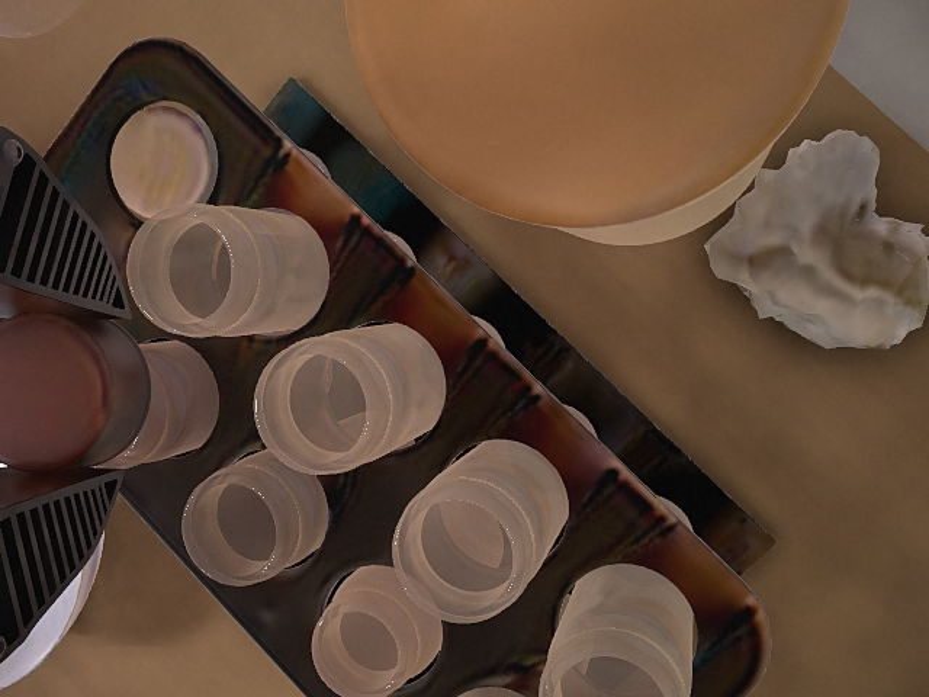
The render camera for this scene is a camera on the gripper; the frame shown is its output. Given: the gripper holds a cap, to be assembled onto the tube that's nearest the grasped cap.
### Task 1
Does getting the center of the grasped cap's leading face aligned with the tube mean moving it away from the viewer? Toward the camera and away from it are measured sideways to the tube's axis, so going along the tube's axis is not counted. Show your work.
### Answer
Leading end at (78, 390), tube at (94, 414)
Gap along the axis ≈ 20.2 mm
Pushed straight on, it lands at (139, 379)
Its miss has a component of 51.0 px toward the viewer
Scale that way ≈ 3.91 px/mm
Offset = 51.0 / 3.91 = 13.0 mm
Final answer: yes
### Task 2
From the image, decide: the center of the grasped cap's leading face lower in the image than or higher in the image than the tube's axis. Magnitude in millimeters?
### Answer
5.6 mm higher
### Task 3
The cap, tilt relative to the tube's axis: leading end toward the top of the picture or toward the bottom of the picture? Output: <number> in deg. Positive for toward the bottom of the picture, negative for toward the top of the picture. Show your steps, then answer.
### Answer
Leading end at (78, 390)
10 mm back along its center line: (49, 391)
If it were straight, that would be at (43, 396)
The difference has a component of 3.4 px toward the top of the picture
At about 5.34 px/mm, that's 3.4 / 5.34 = 0.6 mm
Its rear end leans asin(0.6 / 10) = 3° that way, so its leading end points toward the bottom of the picture
Final answer: 3
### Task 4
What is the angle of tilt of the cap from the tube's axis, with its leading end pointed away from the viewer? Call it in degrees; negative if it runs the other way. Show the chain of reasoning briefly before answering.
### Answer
If it were straight, the cap would be seen about 38° from end-on
It's seen about 30° from end-on
Its rear end leans 38 - 30 = 8° toward the viewer, so its leading end points away from the viewer
Final answer: 8
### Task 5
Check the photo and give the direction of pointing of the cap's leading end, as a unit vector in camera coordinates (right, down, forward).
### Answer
[0.12, 0.02, 0.99]
